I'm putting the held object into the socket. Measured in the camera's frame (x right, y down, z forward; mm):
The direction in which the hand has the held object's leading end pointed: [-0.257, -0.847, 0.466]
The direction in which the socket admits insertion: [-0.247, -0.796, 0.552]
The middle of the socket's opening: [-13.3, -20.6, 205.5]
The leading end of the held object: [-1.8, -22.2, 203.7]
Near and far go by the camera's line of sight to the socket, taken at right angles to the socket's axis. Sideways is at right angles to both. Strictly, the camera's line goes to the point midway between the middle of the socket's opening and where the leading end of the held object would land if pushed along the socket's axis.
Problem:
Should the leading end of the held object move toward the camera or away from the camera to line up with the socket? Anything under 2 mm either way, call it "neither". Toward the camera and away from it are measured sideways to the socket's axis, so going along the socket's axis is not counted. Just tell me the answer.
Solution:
neither
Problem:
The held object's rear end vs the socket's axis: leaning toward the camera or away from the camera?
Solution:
Away
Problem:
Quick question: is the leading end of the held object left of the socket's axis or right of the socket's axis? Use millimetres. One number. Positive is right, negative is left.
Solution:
11.4
